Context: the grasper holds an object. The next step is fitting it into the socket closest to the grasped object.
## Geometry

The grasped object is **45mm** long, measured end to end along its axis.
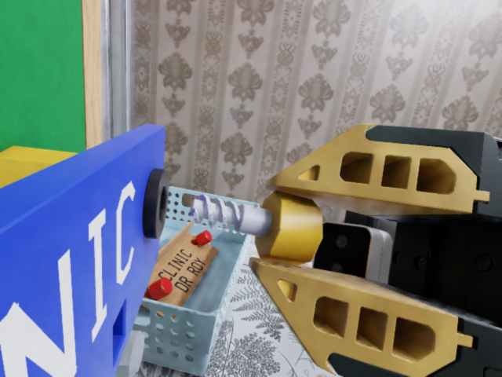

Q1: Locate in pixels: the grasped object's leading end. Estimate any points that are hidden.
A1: (191, 207)
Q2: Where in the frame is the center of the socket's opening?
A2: (163, 203)
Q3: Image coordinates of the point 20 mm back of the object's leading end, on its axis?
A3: (245, 219)
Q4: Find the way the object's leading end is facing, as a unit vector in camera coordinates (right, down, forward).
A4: [-0.94, -0.24, -0.26]
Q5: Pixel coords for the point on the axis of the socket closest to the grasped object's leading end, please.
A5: (191, 206)
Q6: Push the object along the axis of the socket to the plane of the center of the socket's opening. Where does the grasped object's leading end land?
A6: (162, 204)
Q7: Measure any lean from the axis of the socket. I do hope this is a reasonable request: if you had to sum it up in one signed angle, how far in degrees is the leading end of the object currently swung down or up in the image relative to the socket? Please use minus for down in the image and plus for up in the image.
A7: +7°
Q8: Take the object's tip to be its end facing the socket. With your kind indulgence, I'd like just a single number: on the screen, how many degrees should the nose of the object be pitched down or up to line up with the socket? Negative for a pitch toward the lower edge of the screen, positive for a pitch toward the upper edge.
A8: -7°
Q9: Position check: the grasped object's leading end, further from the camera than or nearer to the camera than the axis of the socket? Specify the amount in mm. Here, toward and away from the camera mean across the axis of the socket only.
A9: Unclear from this view: somewhere between 6.0 mm nearer and 4.0 mm further. I'd look again from closer, or from another side.
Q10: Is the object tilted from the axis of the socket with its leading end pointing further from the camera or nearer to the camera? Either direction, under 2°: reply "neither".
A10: Nearer
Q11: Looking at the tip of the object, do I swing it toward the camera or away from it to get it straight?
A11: Away
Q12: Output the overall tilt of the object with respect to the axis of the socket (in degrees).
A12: 10°
